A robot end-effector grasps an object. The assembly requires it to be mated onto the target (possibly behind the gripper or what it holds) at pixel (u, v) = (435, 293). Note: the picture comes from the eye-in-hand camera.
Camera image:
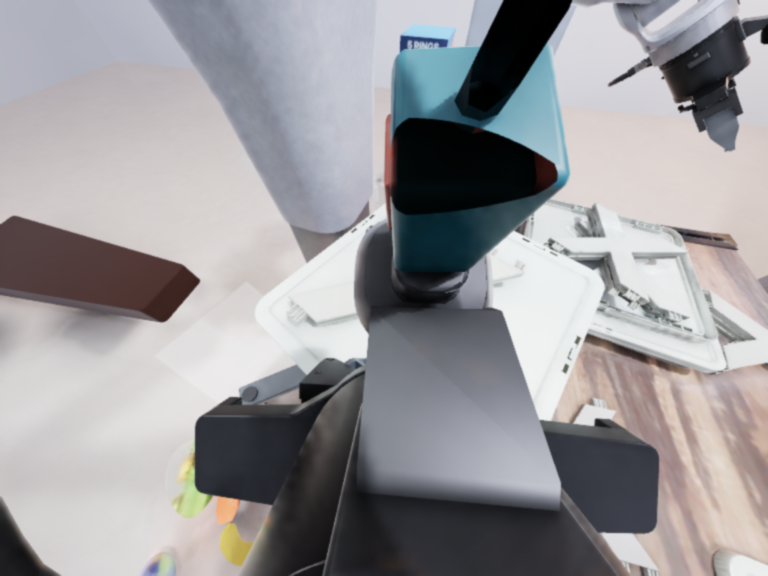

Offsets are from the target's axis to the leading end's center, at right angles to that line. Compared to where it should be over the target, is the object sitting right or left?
left
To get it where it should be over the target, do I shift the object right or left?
right
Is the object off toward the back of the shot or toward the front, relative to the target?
Toward the front
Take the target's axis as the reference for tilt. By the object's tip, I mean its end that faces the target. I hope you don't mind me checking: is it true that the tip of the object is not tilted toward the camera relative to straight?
Yes
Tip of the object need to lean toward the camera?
Yes
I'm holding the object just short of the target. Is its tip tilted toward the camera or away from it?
Away from the camera.
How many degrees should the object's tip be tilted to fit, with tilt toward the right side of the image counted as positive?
-3°
